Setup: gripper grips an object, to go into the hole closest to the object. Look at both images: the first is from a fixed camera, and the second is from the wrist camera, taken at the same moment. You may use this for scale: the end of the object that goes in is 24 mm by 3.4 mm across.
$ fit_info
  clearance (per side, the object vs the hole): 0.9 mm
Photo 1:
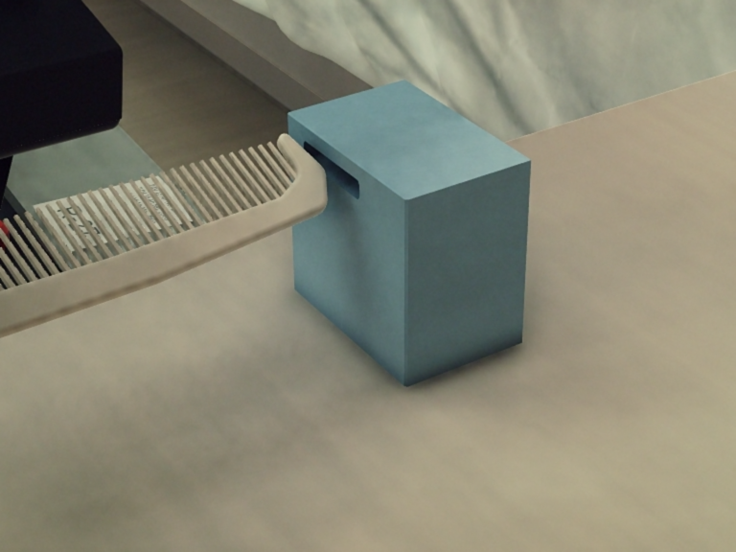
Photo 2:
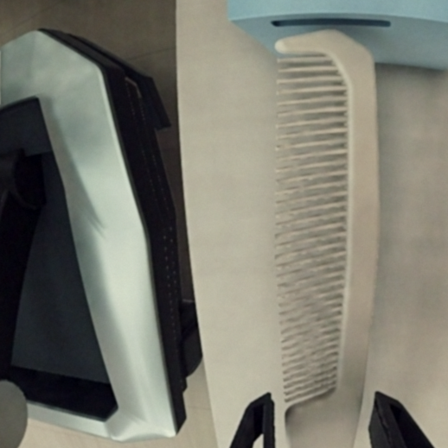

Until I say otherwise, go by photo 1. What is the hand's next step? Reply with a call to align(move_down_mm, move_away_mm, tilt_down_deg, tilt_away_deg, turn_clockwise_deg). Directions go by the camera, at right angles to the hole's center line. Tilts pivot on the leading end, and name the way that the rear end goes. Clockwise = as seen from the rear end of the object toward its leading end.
align(0.4, 0.2, 0, 0, -32)
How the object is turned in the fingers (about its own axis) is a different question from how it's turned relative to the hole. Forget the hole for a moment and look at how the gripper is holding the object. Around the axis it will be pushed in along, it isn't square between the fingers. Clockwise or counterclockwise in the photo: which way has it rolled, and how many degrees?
clockwise, 20 degrees
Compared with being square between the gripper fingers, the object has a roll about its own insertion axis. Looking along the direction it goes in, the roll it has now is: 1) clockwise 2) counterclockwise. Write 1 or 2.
1
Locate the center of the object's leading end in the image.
(322, 170)
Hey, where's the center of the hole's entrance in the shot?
(330, 169)
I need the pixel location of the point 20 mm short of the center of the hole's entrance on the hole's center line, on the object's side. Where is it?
(258, 191)
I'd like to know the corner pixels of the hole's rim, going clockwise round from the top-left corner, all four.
(303, 139), (359, 181), (359, 201), (303, 158)
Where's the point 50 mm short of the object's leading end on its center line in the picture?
(134, 228)
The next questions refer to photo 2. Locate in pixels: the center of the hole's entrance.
(330, 21)
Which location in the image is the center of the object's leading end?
(329, 29)
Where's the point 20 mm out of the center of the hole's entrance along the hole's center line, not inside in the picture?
(329, 100)
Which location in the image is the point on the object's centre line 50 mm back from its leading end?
(326, 232)
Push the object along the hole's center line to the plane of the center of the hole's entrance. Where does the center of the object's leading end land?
(329, 21)
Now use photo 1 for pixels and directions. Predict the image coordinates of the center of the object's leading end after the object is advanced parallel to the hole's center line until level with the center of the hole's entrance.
(330, 167)
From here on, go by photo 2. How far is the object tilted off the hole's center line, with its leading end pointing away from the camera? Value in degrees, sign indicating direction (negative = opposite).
0
